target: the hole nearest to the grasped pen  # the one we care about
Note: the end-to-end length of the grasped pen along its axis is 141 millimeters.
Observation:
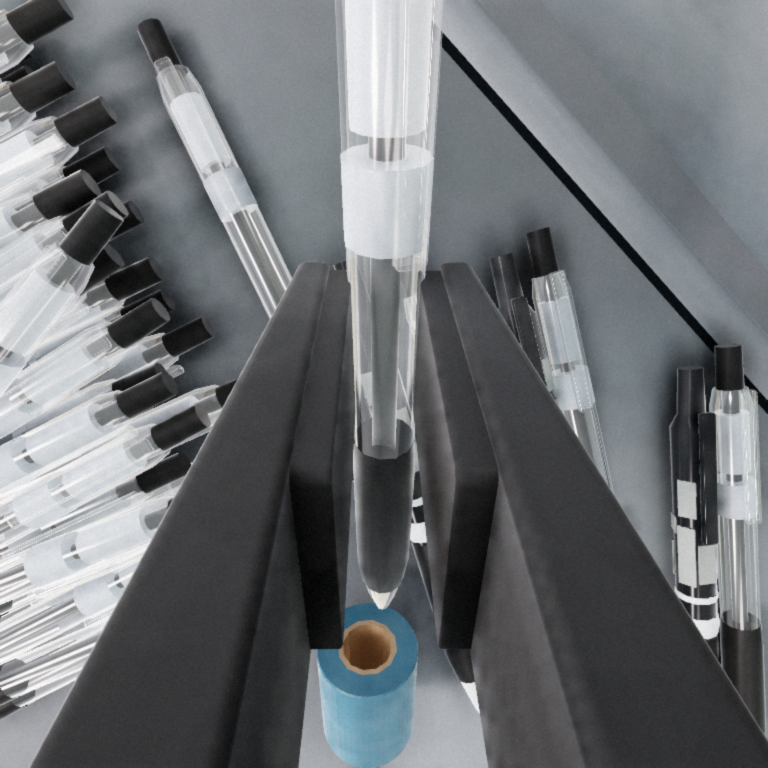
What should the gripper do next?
Swing the grasped pen's back end 10 degrees to the far side, pivoting on its leading end. Shift the grasped pen 4 mm left. Then guide it straight in.
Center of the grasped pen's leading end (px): [382, 605]
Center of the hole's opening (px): [367, 646]
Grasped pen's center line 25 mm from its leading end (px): [383, 545]
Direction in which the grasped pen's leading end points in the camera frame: [-0.01, 0.77, 0.64]
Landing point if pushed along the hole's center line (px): [382, 645]
